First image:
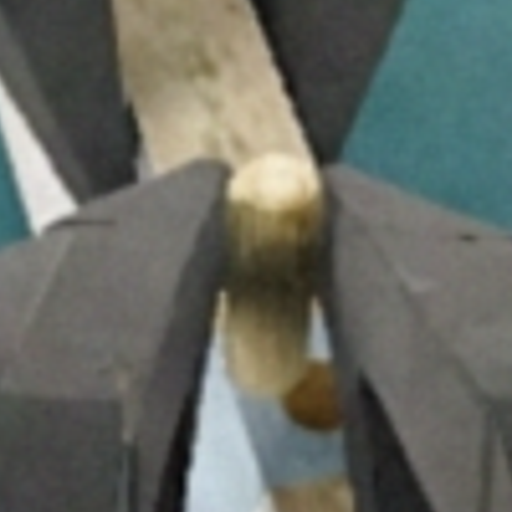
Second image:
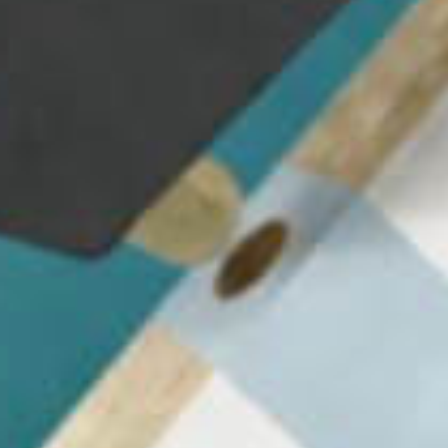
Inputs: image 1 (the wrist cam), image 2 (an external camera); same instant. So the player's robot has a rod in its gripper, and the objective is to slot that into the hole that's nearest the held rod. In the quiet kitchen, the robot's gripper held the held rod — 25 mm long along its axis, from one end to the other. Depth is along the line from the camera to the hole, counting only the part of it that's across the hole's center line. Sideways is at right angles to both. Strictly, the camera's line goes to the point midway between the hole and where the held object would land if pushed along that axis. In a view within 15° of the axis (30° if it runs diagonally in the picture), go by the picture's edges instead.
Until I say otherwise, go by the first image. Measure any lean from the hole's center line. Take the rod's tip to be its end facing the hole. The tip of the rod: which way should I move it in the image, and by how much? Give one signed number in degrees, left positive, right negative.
10.4°
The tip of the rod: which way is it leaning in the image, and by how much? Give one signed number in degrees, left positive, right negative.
-10.4°
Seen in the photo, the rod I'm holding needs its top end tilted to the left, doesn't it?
No
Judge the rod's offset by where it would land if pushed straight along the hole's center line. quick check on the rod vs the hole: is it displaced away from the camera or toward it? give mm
toward the camera, 3.8 mm
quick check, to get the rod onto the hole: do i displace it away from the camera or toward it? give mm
away from the camera, 3.8 mm
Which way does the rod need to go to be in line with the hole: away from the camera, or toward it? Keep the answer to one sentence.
It needs to go away from the camera.
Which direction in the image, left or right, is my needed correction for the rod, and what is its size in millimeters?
Right, 5.6 mm
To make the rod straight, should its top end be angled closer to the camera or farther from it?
It should be angled closer to the camera.
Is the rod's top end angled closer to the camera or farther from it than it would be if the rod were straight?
It's angled farther from the camera.
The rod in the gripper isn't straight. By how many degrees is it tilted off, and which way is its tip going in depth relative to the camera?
5.1°, tip toward the camera
